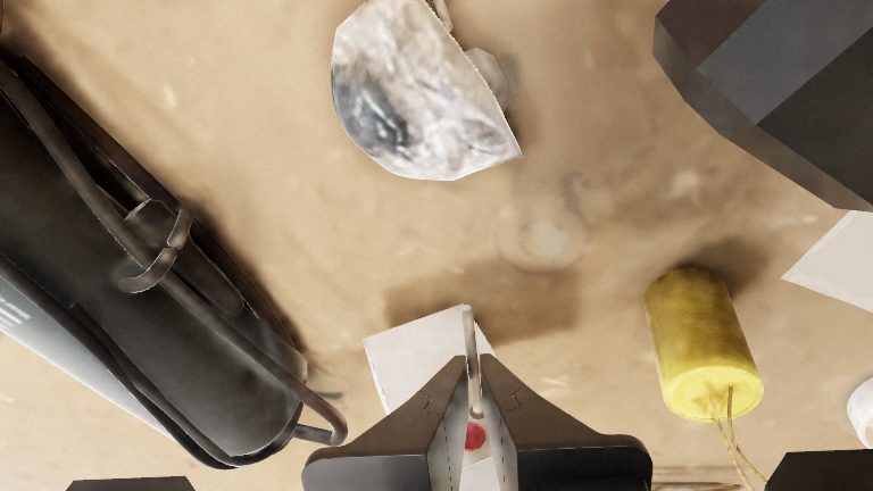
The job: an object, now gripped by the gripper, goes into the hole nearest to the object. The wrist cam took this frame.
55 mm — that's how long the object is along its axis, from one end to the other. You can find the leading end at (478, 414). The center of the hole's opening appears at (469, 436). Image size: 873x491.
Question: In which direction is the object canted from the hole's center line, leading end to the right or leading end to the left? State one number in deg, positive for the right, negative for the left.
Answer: 0

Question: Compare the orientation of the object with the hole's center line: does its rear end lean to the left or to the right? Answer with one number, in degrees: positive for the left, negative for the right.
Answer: 0

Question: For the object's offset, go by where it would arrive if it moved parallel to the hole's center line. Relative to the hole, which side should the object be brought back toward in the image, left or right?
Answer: Left

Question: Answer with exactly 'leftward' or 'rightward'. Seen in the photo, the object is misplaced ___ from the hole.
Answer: rightward

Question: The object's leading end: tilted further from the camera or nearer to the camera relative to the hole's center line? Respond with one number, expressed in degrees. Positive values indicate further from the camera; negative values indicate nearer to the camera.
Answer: -1

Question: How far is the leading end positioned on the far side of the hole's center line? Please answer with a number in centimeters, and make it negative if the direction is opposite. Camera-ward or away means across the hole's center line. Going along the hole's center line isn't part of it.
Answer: -0.2
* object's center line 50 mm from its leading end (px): (467, 319)
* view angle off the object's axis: 36 deg
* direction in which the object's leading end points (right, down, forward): [0.11, 0.79, 0.60]
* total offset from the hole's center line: 0.5 cm
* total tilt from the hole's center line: 1 deg
